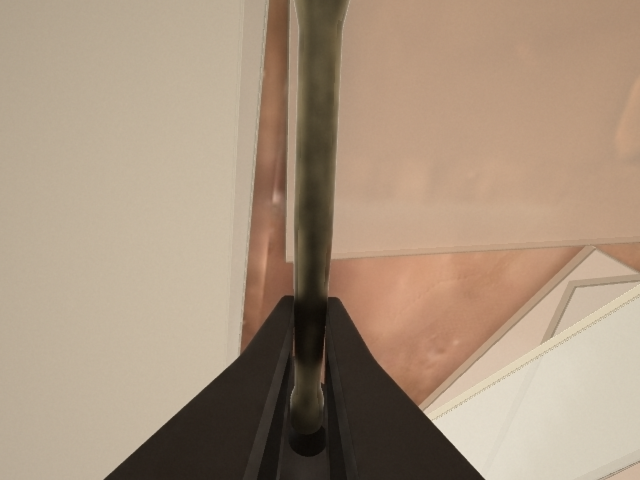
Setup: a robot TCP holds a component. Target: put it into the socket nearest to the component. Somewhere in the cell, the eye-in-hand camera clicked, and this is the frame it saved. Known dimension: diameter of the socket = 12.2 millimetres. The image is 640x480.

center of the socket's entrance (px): (307, 437)
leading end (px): (306, 422)
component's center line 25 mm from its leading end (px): (308, 356)
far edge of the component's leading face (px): (307, 409)
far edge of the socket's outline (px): (309, 420)
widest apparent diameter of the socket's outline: 40 px
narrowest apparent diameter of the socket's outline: 37 px
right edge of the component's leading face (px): (322, 423)
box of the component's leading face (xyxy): [290, 409, 322, 435]
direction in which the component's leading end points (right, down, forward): [-0.04, 0.93, 0.37]
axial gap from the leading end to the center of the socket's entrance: 5 mm
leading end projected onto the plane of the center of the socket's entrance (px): (305, 432)
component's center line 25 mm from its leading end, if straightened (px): (311, 364)

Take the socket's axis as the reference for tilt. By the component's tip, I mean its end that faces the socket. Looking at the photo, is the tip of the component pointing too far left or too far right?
It's pointing too far right.

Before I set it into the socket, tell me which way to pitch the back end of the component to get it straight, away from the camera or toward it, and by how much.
Toward the camera by 7°

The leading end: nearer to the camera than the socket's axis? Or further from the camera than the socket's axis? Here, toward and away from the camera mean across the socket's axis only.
further

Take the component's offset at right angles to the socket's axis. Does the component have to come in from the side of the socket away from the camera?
Yes

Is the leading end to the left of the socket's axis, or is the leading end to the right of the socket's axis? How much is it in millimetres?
1 mm left

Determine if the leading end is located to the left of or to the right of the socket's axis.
left
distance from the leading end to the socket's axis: 2 mm
